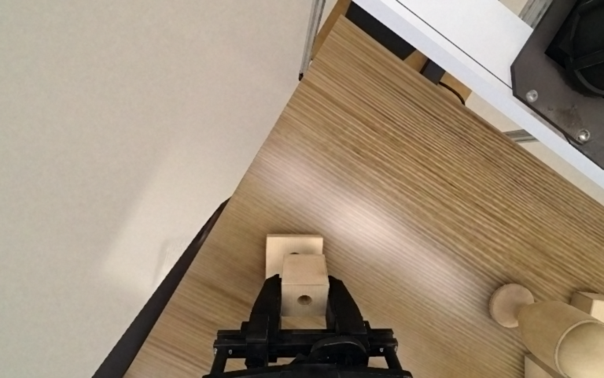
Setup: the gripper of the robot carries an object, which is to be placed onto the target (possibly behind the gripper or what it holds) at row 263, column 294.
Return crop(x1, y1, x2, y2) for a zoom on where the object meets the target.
crop(220, 190, 370, 340)
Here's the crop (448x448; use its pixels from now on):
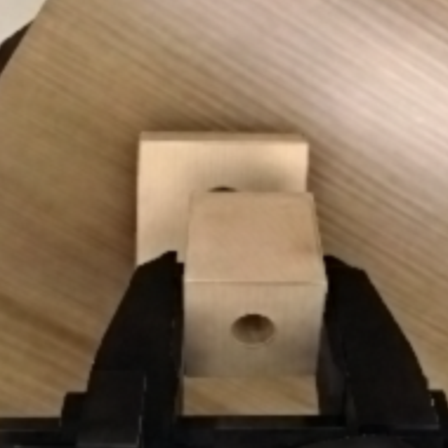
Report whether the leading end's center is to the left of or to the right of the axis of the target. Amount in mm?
6.4 mm right
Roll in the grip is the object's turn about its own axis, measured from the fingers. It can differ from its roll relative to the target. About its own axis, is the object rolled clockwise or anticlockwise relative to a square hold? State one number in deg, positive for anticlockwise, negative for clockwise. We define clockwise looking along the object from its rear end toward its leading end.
0
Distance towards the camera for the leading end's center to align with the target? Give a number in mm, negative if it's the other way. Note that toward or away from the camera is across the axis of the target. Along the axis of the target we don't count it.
0.9
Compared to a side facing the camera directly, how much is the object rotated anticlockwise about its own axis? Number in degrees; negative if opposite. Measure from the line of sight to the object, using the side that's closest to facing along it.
-4
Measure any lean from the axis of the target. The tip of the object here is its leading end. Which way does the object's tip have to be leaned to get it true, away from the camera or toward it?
Away
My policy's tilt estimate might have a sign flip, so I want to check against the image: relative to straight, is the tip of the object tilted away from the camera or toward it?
The tip is tilted toward the camera.
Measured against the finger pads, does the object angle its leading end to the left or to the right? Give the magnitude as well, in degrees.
1° right
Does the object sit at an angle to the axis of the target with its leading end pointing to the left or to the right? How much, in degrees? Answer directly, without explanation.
5° right
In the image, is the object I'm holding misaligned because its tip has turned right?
Yes
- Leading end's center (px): [249, 235]
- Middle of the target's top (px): [222, 219]
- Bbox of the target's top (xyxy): [134, 140, 309, 296]
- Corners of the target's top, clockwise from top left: [137, 140], [309, 141], [303, 294], [134, 296]
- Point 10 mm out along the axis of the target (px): [223, 234]
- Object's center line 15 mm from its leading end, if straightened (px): [254, 263]
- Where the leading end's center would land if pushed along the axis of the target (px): [245, 218]
